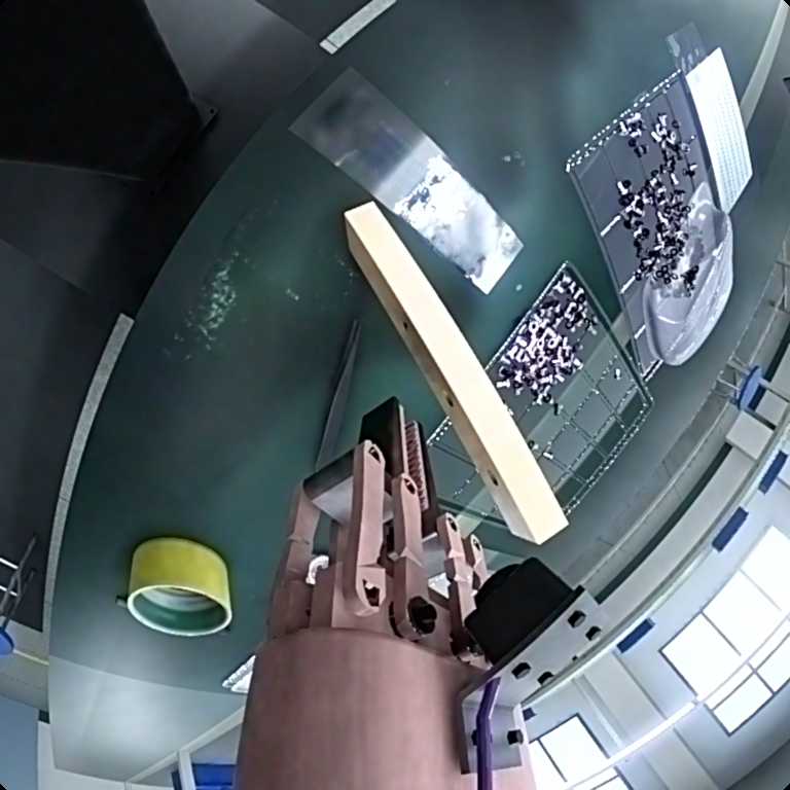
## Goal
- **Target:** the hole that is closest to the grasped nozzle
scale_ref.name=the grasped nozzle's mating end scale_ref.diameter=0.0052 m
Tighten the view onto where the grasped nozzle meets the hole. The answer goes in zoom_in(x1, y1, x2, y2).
zoom_in(380, 350, 490, 460)
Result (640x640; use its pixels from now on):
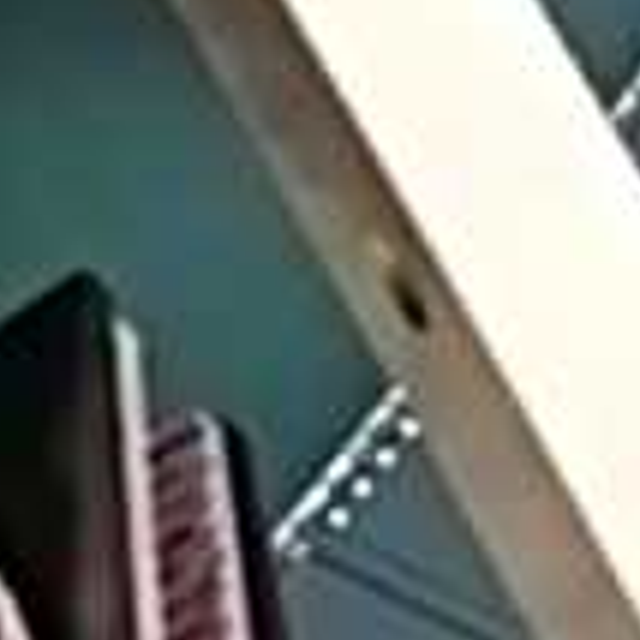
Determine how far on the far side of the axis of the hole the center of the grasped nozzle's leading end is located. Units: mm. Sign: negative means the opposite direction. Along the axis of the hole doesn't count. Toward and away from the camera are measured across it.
6.8
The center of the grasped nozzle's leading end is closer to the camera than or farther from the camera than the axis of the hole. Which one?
farther
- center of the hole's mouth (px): (399, 284)
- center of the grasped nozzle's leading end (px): (144, 426)
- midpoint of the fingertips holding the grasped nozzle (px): (77, 442)
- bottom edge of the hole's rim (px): (426, 334)
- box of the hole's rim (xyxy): [370, 235, 428, 334]
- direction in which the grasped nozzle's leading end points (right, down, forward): [0.94, -0.33, 0.03]
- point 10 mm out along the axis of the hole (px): (295, 341)
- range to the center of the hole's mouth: 18.6 cm
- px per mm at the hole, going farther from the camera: 2.9
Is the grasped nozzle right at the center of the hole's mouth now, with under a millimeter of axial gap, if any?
no
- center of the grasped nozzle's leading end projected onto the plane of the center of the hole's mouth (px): (384, 296)
